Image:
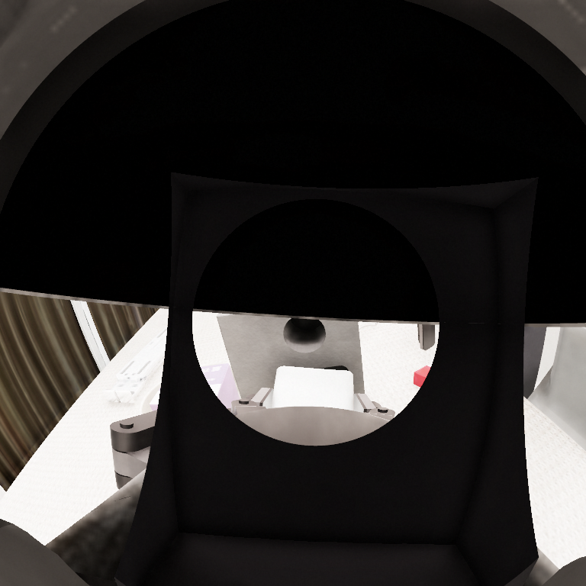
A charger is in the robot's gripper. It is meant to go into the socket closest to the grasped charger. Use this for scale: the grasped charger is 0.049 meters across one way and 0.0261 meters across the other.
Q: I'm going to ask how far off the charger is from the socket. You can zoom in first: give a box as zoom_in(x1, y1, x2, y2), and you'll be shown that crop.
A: zoom_in(240, 270, 390, 420)
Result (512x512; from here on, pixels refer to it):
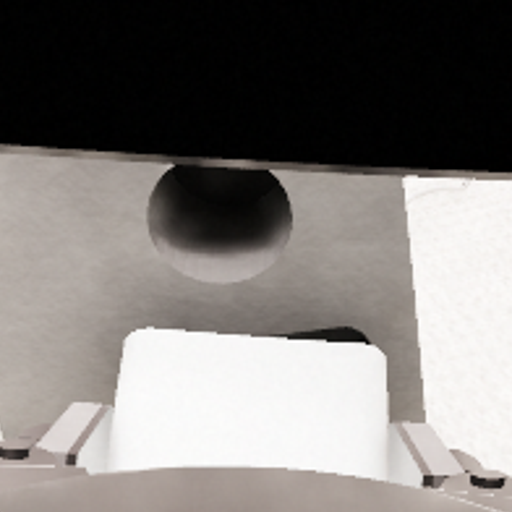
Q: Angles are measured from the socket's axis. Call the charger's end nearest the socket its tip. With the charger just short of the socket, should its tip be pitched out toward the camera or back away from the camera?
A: Back away from the camera
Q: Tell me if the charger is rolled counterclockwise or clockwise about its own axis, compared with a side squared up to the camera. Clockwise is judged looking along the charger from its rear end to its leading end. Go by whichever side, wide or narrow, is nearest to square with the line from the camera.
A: Clockwise
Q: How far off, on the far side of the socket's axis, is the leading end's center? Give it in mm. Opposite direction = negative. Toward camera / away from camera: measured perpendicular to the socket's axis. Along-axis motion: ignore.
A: -10
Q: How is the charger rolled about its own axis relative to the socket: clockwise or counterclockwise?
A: Clockwise
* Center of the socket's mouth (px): (251, 394)
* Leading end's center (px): (252, 373)
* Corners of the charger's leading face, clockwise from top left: (124, 324), (390, 343), (368, 414), (128, 396)
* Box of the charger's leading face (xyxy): [124, 324, 390, 414]
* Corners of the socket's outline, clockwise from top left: (117, 352), (368, 323), (380, 432), (144, 457)
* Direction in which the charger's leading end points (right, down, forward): [0.10, -0.66, 0.75]
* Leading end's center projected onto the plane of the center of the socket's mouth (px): (253, 355)
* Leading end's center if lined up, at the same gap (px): (250, 412)
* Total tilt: 24 degrees
